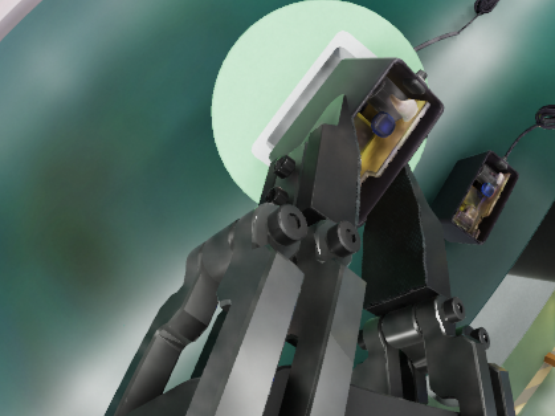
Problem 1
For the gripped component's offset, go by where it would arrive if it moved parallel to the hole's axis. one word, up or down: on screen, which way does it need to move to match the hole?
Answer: up

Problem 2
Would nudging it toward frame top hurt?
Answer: No

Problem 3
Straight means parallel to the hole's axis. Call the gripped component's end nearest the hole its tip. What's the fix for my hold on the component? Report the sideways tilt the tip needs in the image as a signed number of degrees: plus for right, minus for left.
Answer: 9°

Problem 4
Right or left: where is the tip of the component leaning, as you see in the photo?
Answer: left

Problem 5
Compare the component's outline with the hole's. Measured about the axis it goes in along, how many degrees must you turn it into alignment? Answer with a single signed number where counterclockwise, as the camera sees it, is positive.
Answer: +2 degrees

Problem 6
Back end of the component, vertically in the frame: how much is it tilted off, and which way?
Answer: 2°, down

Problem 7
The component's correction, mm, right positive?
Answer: 1.8 mm

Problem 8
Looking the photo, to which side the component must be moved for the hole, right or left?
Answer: Right

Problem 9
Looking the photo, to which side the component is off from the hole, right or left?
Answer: Left
